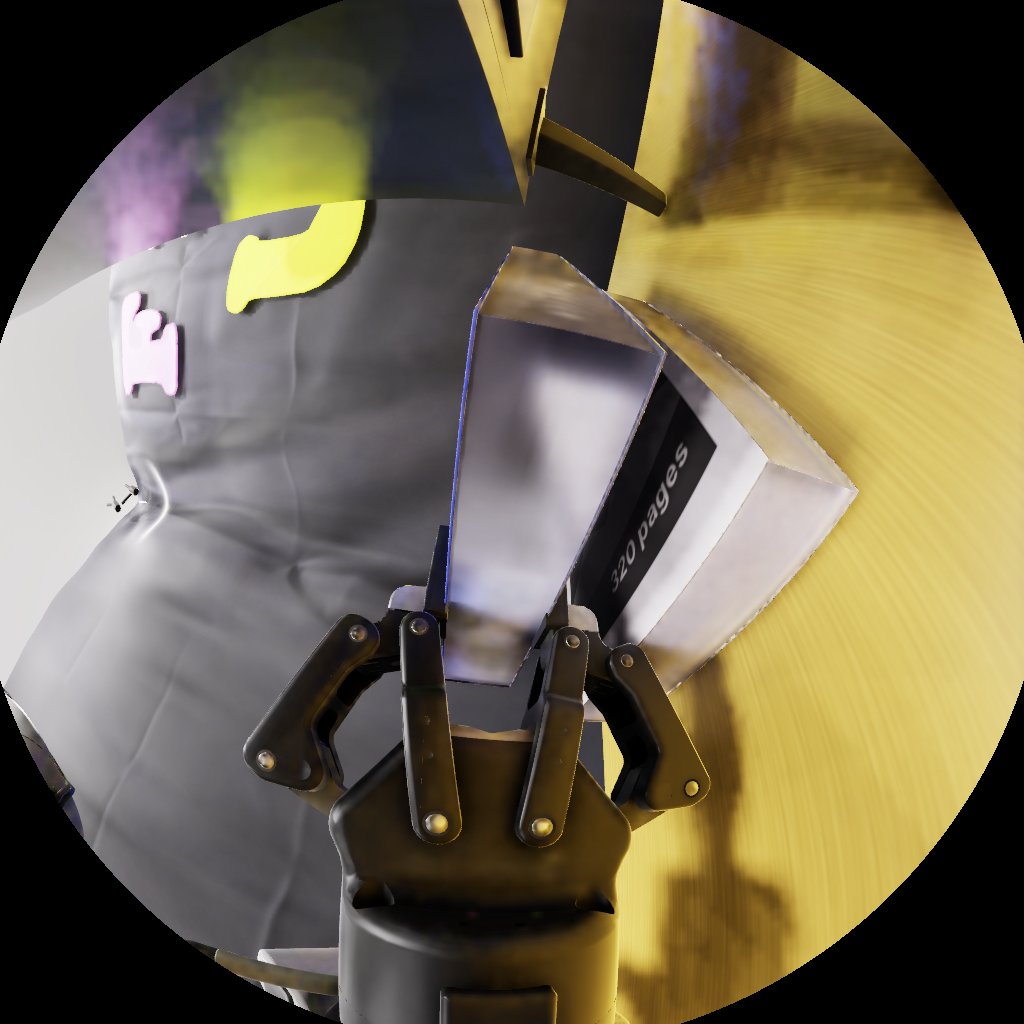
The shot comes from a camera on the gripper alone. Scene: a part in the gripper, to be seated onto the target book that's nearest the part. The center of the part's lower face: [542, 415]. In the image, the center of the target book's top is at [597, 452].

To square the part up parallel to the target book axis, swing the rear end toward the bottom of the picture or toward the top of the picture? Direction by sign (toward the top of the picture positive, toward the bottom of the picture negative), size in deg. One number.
0
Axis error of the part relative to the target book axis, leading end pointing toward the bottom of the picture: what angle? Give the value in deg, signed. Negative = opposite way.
0
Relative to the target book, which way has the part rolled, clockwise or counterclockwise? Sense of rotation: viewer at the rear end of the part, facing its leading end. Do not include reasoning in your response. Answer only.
Clockwise
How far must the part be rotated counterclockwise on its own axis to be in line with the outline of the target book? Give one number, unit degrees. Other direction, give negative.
2
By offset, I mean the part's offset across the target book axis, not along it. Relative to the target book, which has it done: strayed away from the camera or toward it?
toward
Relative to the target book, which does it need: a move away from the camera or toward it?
away
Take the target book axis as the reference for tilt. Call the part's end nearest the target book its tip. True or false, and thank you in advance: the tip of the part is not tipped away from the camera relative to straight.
False
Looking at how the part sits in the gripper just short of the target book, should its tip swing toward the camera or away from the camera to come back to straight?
Its tip should swing 3° toward the camera.
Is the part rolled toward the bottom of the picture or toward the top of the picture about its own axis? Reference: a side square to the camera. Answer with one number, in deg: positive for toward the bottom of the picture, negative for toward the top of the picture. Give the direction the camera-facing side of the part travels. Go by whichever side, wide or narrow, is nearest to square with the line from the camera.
28
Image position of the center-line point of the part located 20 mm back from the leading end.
[507, 408]
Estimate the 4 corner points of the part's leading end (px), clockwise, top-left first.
[558, 253], [667, 353], [510, 688], [518, 427]
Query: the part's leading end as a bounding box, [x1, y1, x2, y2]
[510, 253, 667, 688]
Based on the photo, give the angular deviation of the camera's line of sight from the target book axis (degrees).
76
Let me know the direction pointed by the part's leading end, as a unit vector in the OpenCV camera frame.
[0.98, 0.14, 0.10]
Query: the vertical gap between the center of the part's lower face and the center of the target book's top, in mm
37.4
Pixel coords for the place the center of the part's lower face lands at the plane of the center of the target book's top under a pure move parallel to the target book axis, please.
[606, 427]
